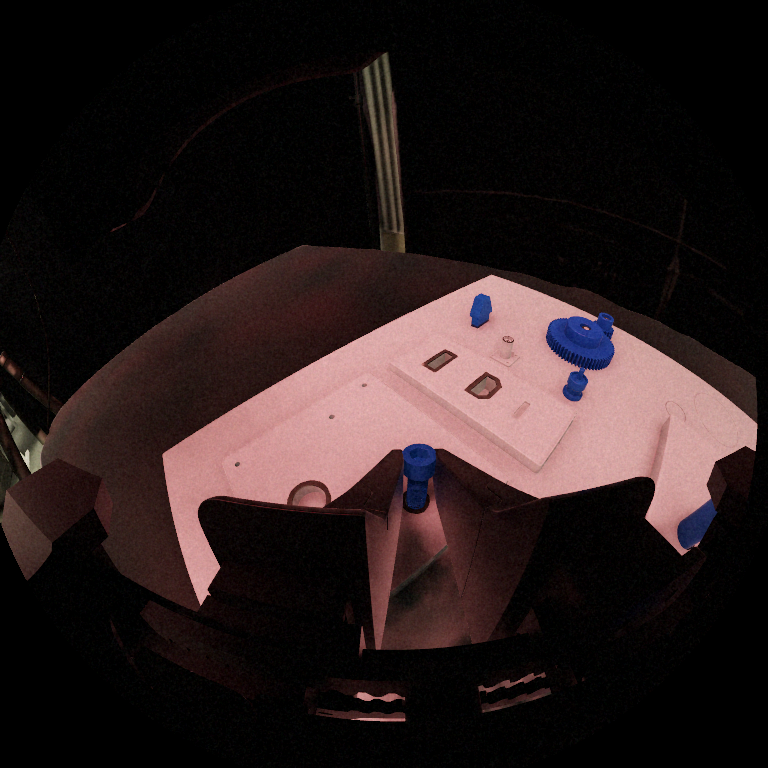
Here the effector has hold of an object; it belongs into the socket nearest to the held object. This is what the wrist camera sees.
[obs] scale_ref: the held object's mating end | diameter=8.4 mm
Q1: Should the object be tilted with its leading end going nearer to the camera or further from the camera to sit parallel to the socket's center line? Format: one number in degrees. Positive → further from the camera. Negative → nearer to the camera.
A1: 15

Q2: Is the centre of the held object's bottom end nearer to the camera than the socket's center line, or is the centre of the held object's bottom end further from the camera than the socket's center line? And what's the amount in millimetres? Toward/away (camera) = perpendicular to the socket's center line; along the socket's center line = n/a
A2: nearer, 2 mm

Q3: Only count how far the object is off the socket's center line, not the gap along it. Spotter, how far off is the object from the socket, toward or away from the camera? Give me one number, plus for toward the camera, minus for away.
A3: +2 mm

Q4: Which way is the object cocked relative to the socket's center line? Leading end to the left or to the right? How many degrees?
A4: left, 4 degrees

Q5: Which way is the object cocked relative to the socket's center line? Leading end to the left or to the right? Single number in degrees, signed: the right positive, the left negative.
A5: -4

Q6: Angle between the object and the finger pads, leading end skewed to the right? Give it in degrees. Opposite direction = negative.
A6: 0

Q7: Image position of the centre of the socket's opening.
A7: (415, 500)

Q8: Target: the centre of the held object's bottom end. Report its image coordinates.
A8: (415, 501)

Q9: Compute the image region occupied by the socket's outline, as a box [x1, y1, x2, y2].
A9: [405, 491, 425, 509]

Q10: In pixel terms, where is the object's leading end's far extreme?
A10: (415, 494)

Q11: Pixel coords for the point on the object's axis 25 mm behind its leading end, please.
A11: (419, 460)

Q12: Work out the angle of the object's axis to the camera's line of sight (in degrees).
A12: 39 degrees

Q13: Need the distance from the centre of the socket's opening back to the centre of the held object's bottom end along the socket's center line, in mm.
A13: 2 mm

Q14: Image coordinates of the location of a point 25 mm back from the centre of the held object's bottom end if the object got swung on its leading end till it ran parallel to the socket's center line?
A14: (415, 474)

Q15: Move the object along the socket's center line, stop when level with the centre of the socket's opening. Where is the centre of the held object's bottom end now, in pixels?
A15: (415, 503)
